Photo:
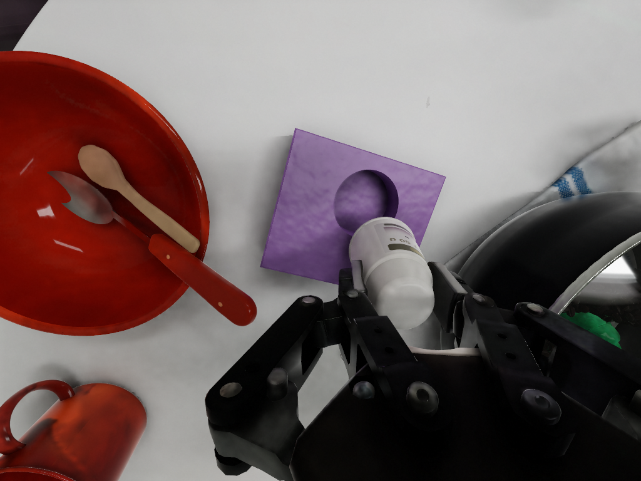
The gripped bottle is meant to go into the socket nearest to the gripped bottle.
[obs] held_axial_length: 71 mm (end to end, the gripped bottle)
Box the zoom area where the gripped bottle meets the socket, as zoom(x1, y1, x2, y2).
zoom(230, 110, 480, 360)
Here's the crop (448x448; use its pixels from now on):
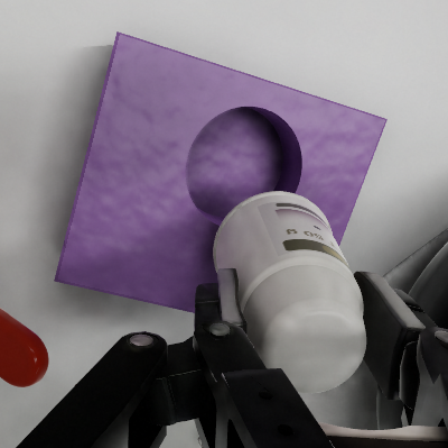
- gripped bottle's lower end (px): (271, 249)
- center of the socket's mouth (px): (244, 169)
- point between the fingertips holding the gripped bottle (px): (291, 297)
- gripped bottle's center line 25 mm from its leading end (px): (282, 276)
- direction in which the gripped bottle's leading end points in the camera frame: [0.06, -0.35, 0.94]
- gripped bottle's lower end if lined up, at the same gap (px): (254, 174)
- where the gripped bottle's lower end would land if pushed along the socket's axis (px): (261, 239)
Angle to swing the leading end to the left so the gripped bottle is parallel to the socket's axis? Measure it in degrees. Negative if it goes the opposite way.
10
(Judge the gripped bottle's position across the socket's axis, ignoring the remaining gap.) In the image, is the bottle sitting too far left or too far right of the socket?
Right
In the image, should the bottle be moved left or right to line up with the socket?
Left
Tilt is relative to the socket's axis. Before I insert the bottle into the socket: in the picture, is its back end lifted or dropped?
Dropped
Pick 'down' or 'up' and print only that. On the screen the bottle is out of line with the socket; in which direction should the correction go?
up
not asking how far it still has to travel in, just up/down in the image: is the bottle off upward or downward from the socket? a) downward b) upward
a
